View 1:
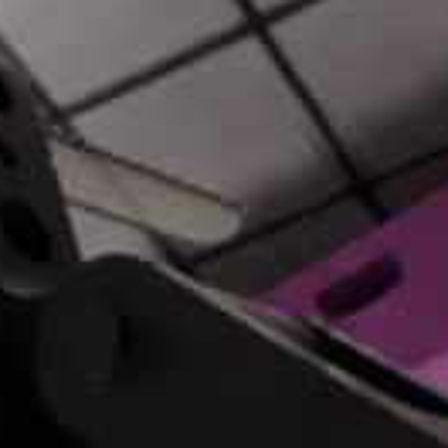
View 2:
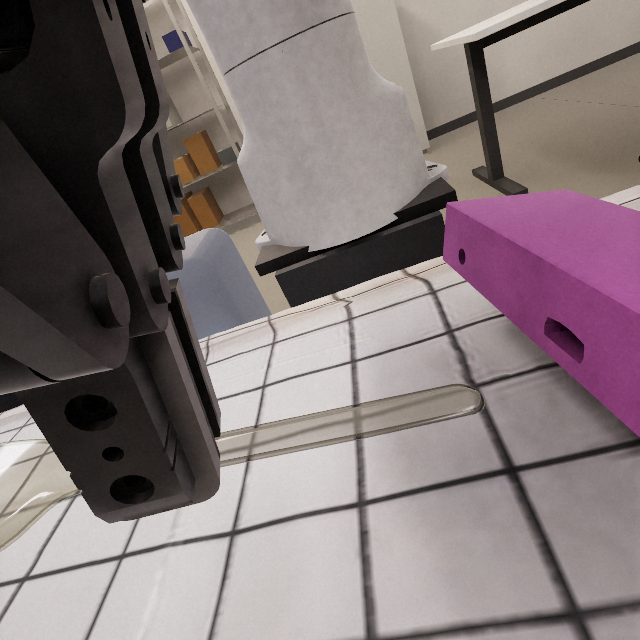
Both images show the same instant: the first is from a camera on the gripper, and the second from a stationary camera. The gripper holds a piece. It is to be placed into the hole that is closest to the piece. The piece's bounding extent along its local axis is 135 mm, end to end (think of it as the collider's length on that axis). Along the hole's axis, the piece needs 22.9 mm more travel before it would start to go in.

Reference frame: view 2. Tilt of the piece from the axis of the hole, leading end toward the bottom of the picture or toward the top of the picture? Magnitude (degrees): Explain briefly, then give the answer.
Leading end at [481, 394]
50 mm back along its center line: [265, 442]
If it were straight, that would be at [264, 424]
The difference has a component of 16.7 px toward the bottom of the picture
At about 4.73 px/mm, that's 16.7 / 4.73 = 3.5 mm
Its back end leans asin(3.5 / 50) = 4° that way, so its leading end points toward the top of the picture
Answer: 4 deg up
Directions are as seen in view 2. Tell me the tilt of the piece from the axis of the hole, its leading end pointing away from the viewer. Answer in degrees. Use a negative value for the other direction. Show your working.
If it were straight, the piece would be seen about 67° from end-on
It's seen about 63° from end-on
Its back end leans 67 - 63 = 4° toward the viewer, so its leading end points away from the viewer
Answer: +4
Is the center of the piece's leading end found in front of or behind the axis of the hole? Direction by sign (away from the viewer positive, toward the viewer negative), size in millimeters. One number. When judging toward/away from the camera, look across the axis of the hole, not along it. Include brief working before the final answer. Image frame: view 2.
View 2: leading end at [481, 394], hole at [563, 337]
View 1: leading end at [231, 232], hole at [359, 288]
Let g be the gap along the axis, d the offset away from view 2's camera, and s the offset downward in view 2
s ≈ 10.4 mm
In view 2 it looks 18.4 mm out along the axis: 0.83 g + 0.56 d - 0.03 s = 18.4
In view 1 it looks 1.2 mm across the axis (down is positive): -1.0 d + 0.05 s = 1.2
Solving: g = 23.0 mm, d = -0.7 mm
Answer: -0.7
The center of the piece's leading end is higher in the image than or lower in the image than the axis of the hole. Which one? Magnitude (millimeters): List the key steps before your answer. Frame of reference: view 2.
Leading end at [481, 394], hole at [563, 337]
Gap along the axis ≈ 22.9 mm
Pushed straight in, it lands at [575, 380]
Its miss has a component of 44.6 px toward the bottom of the picture
Scale that way ≈ 4.3 px/mm
Offset = 44.6 / 4.3 = 10.4 mm
Answer: 10.4 mm lower
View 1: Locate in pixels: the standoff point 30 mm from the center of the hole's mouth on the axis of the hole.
[268, 242]
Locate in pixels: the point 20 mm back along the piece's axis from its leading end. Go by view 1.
[144, 199]
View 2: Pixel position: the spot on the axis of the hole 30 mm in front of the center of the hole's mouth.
[442, 353]
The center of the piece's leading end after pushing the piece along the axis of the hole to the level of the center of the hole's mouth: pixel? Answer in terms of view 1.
[303, 268]
